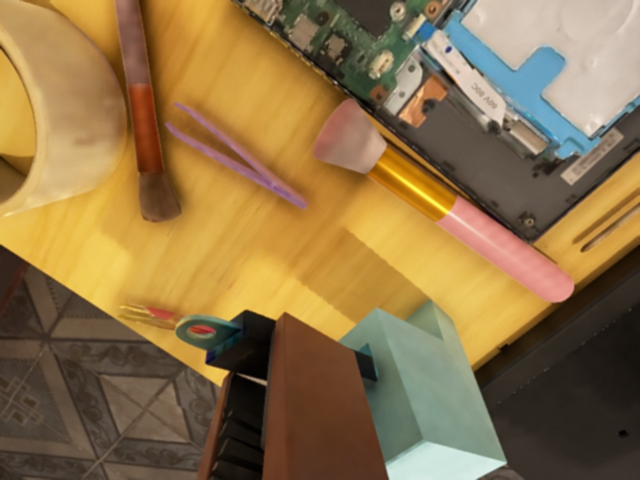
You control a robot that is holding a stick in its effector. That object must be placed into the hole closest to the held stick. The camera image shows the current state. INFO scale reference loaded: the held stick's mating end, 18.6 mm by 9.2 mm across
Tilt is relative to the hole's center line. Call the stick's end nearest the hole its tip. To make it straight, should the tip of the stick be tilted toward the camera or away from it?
The tip should be tilted 2° toward the camera.
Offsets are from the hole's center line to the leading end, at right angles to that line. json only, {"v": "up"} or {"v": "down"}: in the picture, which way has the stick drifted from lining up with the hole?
{"v": "down"}
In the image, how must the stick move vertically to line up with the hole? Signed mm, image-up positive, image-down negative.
+0.7 mm
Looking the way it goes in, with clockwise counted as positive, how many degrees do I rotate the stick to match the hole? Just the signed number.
-7
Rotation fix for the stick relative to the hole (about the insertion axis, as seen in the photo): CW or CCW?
CCW
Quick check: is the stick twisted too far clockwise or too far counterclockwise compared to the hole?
clockwise
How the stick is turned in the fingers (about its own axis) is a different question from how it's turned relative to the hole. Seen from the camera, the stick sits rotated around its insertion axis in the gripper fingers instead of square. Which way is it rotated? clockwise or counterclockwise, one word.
clockwise
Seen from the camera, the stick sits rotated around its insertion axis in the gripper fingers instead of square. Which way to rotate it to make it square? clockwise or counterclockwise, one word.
counterclockwise
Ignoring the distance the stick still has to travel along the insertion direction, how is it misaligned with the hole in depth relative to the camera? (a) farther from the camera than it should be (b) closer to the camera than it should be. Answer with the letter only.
b
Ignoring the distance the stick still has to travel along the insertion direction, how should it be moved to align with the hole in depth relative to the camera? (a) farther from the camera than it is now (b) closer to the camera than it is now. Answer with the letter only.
a
